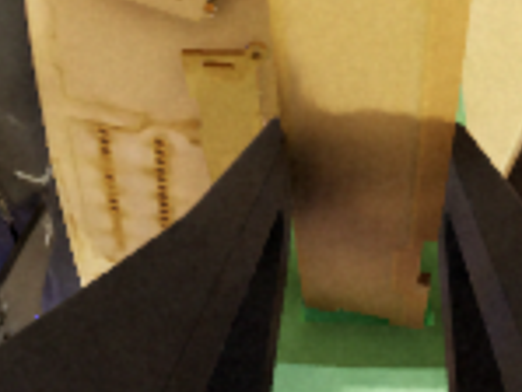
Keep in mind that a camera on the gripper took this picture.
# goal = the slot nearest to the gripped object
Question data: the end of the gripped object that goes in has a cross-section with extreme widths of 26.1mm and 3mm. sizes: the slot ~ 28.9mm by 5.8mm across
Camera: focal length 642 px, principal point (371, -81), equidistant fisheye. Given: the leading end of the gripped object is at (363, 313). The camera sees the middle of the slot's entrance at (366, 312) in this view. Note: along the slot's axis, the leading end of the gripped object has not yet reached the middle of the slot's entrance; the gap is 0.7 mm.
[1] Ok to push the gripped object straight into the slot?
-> No. Turn the gripped object 11° anticlockwise, as seen from its rear end. Then guide it straight in.

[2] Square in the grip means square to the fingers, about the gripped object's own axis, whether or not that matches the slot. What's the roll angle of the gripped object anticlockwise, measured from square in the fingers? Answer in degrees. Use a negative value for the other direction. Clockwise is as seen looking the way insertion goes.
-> -12

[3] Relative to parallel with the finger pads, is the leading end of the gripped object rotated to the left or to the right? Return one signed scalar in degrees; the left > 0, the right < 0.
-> 0

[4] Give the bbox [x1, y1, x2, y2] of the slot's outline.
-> [298, 298, 433, 325]

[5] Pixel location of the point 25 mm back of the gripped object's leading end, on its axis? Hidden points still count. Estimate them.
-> (363, 254)

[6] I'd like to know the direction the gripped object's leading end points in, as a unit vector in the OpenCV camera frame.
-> [-0.01, 0.88, 0.47]

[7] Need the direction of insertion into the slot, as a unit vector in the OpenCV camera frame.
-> [0.00, 0.89, 0.45]

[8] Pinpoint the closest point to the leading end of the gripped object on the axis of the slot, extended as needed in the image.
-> (366, 311)

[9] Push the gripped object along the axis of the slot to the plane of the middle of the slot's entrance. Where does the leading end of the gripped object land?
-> (363, 314)

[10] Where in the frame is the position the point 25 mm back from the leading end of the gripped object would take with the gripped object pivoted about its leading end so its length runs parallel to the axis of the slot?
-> (362, 253)

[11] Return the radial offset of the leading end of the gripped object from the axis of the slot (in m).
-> 0.001
